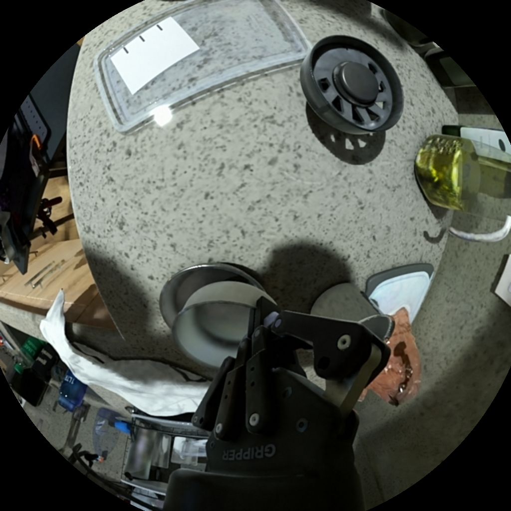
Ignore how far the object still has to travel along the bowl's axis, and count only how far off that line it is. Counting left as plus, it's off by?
-22 mm

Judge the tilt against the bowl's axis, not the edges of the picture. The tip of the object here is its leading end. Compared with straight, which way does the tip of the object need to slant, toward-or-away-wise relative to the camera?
Away from the camera

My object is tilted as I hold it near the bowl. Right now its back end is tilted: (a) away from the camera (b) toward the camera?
a

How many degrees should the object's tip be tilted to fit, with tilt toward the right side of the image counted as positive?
-7°

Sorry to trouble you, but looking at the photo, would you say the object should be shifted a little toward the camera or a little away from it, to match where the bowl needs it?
away

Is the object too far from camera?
No

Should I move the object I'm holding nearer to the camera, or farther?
I should move it farther.
